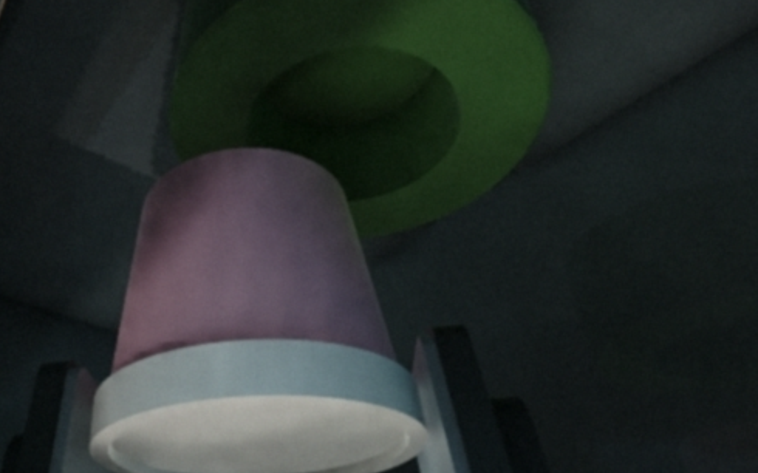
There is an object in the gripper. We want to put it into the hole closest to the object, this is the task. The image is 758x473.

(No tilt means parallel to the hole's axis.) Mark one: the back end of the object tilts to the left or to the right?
right
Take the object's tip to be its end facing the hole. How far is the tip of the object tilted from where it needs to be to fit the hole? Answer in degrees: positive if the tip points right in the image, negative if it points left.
-5°
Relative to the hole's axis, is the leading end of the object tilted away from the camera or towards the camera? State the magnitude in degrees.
1° towards
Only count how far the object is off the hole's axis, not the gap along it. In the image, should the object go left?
No
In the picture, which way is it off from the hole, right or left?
left
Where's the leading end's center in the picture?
(244, 218)
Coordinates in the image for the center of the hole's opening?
(349, 134)
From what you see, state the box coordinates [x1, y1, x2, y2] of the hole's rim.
[246, 47, 460, 201]
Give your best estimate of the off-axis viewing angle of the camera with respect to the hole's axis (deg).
45
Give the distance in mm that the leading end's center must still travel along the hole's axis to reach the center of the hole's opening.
27 mm
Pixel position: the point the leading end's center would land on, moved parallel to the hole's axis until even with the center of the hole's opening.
(248, 131)
